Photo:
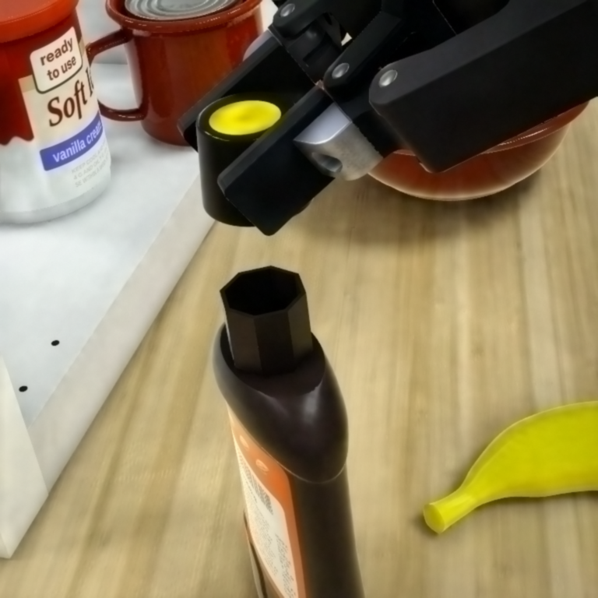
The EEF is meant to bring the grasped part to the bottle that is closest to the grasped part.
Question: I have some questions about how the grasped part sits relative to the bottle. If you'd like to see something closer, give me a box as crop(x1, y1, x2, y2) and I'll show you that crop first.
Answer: crop(120, 40, 410, 330)
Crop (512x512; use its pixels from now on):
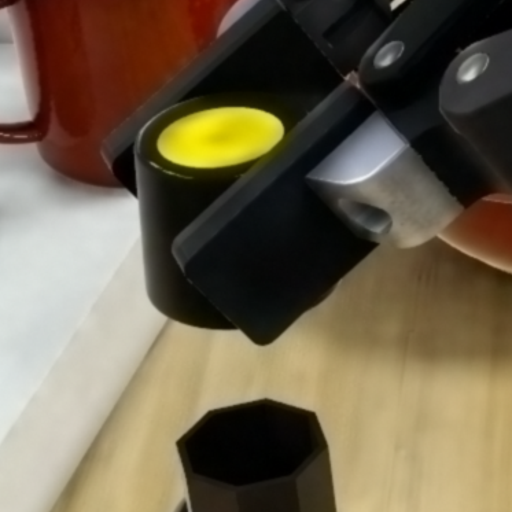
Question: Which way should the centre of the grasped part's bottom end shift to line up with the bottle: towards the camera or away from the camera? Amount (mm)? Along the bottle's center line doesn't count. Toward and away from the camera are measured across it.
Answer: 1 mm towards
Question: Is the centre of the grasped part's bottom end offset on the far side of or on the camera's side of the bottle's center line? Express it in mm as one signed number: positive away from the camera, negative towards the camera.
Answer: 1
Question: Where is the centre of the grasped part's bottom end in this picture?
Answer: x=245, y=276
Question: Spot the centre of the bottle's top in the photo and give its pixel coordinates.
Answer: x=251, y=443
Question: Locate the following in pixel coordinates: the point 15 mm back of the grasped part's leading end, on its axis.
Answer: x=233, y=194
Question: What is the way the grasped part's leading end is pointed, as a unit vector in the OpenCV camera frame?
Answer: [0.10, 0.80, 0.59]
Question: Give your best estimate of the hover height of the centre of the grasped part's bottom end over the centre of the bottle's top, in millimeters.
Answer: 32
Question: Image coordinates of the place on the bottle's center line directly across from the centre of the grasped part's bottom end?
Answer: x=227, y=283
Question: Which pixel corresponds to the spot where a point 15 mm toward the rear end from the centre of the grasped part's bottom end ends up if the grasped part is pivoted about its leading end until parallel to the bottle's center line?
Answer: x=233, y=195
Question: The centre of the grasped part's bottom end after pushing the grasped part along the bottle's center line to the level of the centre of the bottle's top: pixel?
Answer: x=268, y=437
